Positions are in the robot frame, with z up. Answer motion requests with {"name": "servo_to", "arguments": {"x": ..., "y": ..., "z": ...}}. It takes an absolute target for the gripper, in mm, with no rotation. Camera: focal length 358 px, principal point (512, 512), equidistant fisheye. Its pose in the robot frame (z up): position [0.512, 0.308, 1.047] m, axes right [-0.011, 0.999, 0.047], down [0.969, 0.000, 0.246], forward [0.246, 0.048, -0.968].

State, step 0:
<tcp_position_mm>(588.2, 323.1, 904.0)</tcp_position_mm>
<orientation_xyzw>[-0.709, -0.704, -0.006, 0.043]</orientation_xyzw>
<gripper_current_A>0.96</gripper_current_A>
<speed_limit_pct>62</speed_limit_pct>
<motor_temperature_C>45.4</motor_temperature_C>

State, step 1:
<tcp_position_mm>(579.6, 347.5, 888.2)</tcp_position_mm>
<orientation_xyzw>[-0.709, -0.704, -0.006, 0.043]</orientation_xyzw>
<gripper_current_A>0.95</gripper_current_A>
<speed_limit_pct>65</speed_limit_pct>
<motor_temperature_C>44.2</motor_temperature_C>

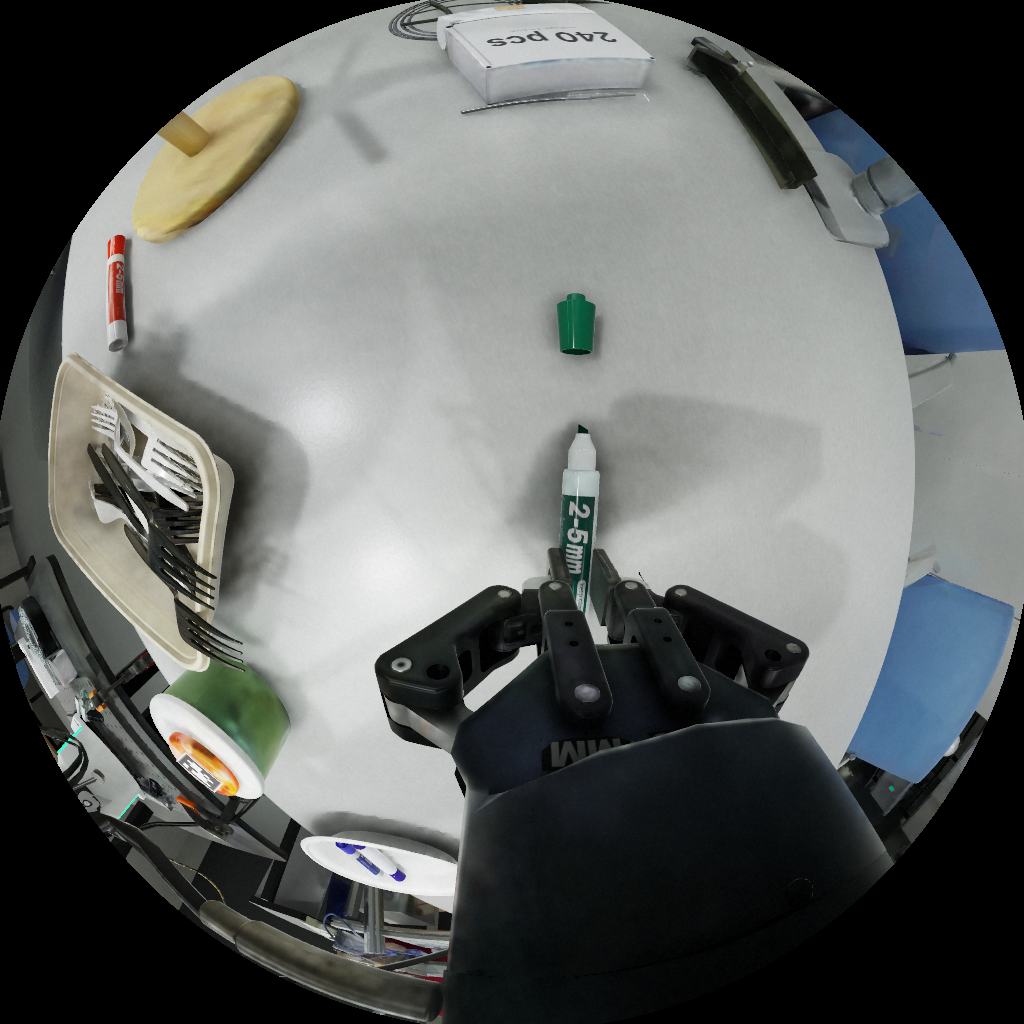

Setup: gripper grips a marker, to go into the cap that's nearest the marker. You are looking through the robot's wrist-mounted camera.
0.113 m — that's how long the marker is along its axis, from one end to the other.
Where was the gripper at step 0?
(588.2, 323.1, 904.0)

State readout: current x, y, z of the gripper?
(579.6, 347.5, 888.2)
